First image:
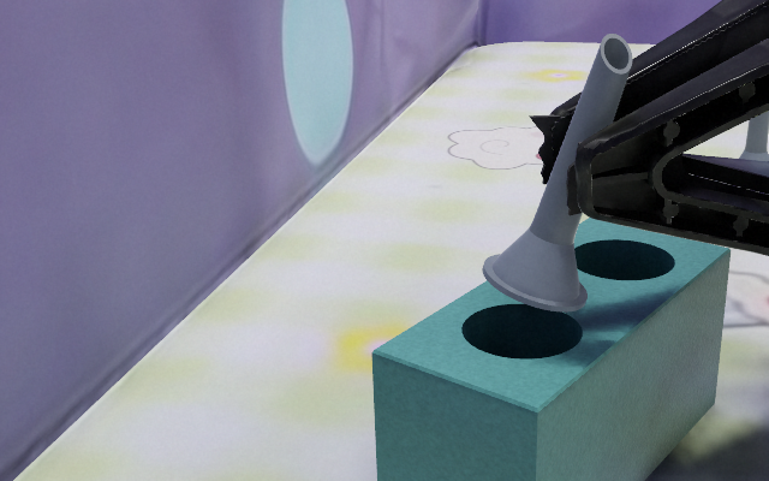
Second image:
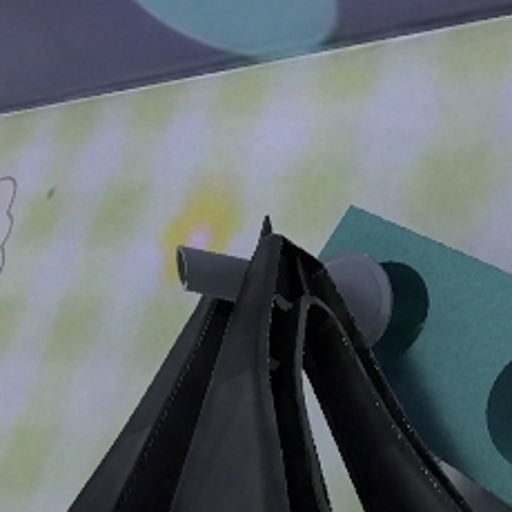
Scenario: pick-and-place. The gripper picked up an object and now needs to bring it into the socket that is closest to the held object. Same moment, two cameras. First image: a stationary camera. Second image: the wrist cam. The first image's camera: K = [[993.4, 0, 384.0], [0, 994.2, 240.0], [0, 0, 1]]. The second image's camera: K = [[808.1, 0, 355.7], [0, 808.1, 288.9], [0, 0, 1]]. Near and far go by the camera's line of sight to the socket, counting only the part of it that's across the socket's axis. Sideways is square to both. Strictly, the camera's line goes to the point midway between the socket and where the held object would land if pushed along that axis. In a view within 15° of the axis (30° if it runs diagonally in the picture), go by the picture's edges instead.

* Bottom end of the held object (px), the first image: (533, 284)
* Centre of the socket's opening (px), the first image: (521, 329)

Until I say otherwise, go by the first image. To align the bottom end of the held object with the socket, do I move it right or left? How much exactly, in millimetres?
Left, 2 mm

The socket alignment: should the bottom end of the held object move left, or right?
Left
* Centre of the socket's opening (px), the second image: (377, 313)
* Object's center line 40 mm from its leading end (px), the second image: (207, 273)

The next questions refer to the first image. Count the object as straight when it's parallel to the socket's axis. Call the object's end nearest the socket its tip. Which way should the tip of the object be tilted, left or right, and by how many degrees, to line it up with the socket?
Right, 17 degrees

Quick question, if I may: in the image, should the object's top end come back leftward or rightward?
It should come back 17° leftward.
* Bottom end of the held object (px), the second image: (346, 303)
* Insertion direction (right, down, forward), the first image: [0.03, 0.93, 0.38]
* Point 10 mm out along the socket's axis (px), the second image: (351, 293)
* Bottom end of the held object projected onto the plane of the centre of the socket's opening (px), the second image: (372, 323)
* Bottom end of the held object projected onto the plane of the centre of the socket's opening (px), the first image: (532, 332)
